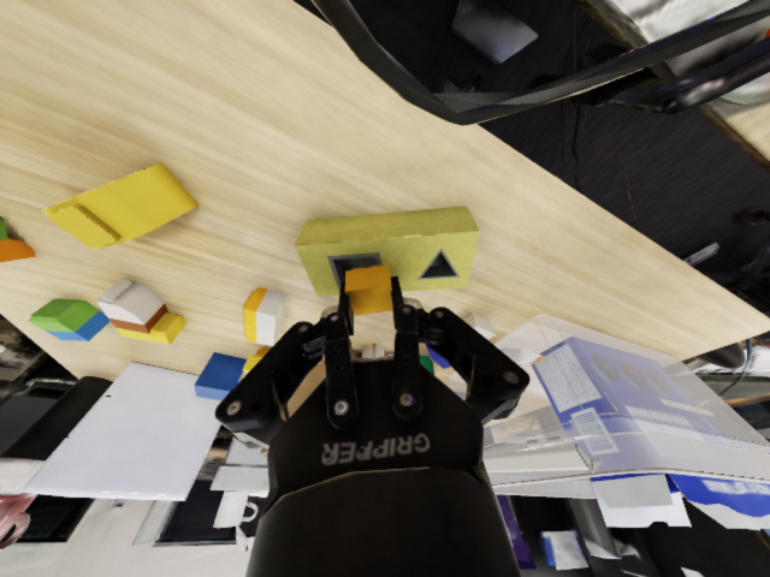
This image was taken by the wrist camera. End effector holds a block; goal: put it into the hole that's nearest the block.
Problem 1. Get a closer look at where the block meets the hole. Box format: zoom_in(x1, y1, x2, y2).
zoom_in(310, 210, 440, 340)
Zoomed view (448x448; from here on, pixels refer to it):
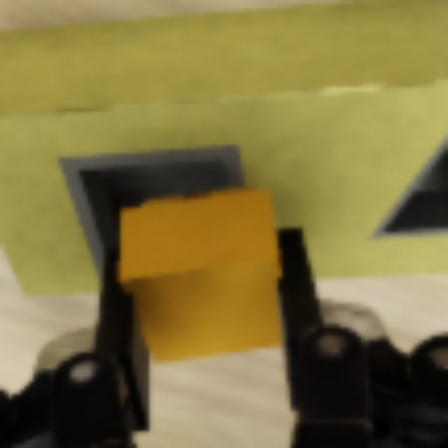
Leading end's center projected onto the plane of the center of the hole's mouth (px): [207, 223]
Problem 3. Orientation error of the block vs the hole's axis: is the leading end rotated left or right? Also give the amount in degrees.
7° left
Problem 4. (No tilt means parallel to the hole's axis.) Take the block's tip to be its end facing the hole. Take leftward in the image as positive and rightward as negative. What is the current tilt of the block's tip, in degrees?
7°
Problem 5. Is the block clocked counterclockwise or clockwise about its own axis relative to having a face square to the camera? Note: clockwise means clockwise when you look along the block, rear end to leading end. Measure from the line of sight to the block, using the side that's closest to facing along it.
Counterclockwise
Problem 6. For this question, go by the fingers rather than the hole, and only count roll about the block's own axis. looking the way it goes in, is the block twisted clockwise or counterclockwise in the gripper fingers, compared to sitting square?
counterclockwise
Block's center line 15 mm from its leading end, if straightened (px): [202, 278]
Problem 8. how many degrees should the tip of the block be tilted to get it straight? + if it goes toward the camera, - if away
-5°
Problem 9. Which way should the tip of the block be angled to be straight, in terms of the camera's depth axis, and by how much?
Away from the camera, 5°
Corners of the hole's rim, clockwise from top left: [77, 169], [224, 159], [241, 266], [111, 273]
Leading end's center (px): [206, 231]
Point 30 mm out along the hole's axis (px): [149, 316]
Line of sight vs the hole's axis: 42°
